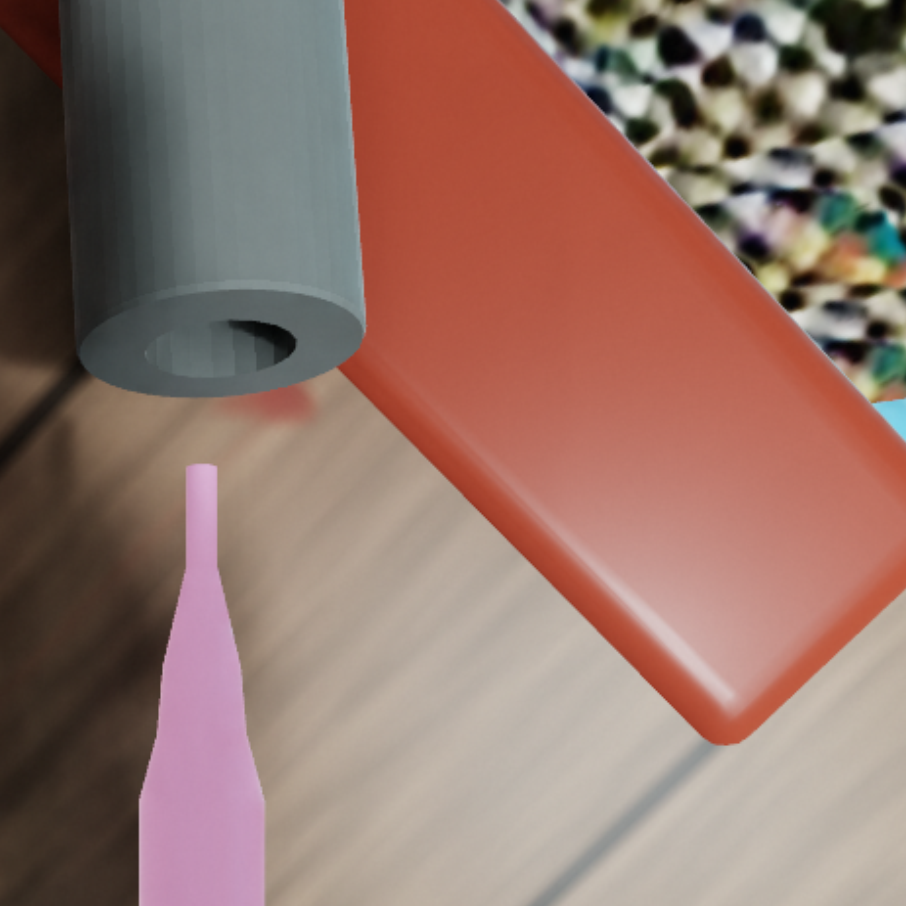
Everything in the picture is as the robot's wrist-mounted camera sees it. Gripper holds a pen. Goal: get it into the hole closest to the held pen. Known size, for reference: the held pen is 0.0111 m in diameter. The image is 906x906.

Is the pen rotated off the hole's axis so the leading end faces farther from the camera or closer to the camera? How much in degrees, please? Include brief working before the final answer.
If it were straight, the pen would be seen about 75° from end-on
It's seen about 76° from end-on
Its tail end leans 76 - 75 = 1° farther from the camera, so its leading end points closer to the camera
Answer: 1° closer

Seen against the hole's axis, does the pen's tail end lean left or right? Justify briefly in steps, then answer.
Leading end at (201, 467)
30 mm back along its center line: (202, 801)
If it were straight, that would be at (221, 801)
The difference has a component of 19.1 px left
At about 11.27 px/mm, that's 19.1 / 11.27 = 1.7 mm
Its tail end leans asin(1.7 / 30) = 3° that way, so its leading end points right
Answer: left

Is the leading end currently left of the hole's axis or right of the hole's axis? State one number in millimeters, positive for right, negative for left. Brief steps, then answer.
Leading end at (201, 467), hole at (220, 350)
Gap along the axis ≈ 8.9 mm
Pushed straight in, it lands at (196, 371)
Its miss has a component of 25.8 px left
Scale that way ≈ 11.28 px/mm
Offset = 25.8 / 11.28 = 2.3 mm
Answer: -2.3

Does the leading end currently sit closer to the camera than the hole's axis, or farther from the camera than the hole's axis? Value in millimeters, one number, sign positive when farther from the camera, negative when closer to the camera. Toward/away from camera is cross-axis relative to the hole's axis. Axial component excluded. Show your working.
Leading end at (201, 467), hole at (220, 350)
Gap along the axis ≈ 8.9 mm
Pushed straight in, it lands at (196, 371)
Its miss has a component of 19.2 px farther from the camera
Scale that way ≈ 4.08 px/mm
Offset = 19.2 / 4.08 = 4.7 mm
Answer: 4.7

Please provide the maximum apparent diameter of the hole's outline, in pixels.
151

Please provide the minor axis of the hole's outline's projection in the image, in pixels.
56

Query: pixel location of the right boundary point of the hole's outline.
(297, 345)

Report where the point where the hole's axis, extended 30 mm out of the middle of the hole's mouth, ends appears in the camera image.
(241, 696)

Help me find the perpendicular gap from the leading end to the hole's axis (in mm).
5.2
